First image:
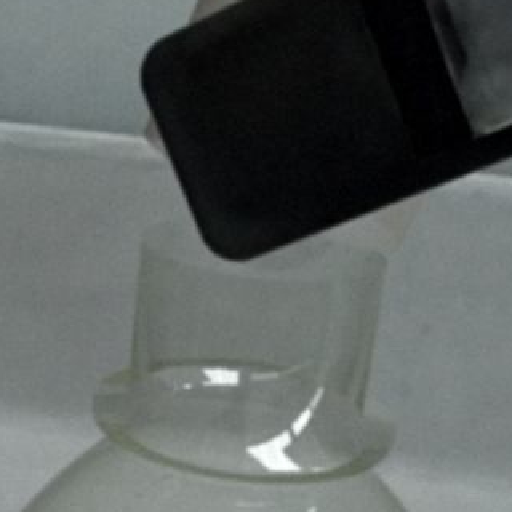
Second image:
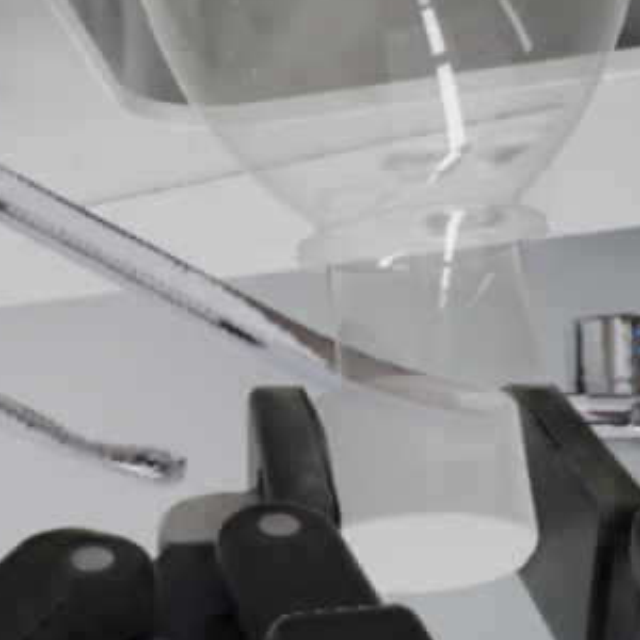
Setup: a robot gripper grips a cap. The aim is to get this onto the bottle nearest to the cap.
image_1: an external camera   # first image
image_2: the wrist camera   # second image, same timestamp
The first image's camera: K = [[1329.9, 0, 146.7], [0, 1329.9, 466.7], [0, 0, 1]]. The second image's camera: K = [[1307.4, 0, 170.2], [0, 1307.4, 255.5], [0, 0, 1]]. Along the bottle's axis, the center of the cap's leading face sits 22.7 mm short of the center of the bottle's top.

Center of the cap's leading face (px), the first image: (272, 186)
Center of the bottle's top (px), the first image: (244, 403)
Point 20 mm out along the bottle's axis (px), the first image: (265, 222)
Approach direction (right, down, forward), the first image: [-0.08, 0.91, 0.40]
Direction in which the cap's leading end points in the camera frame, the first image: [-0.39, 0.83, 0.39]
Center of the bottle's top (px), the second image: (421, 251)
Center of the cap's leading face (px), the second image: (403, 425)
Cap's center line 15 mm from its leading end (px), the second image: (415, 536)
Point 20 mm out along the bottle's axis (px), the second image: (442, 400)
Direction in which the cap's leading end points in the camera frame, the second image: [-0.01, -0.85, 0.52]
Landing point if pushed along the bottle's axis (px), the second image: (381, 256)
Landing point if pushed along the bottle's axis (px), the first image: (248, 387)
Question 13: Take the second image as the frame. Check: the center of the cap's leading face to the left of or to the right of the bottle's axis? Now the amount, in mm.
Left, 5 mm
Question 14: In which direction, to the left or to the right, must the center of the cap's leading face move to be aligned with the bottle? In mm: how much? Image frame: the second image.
Right, 5 mm
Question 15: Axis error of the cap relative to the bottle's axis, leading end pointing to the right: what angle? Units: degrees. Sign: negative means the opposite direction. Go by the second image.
1
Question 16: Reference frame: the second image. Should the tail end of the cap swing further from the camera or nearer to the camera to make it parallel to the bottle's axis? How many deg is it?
Further, 18 degrees
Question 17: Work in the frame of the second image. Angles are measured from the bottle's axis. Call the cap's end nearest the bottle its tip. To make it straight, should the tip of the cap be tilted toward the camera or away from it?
The tip should be tilted 18° toward the camera.
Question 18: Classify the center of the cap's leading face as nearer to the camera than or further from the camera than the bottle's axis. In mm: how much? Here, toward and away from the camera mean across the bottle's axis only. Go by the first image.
Further, 5 mm
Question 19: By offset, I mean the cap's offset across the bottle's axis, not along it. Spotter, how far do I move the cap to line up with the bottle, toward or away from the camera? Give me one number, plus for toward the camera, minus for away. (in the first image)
+5 mm
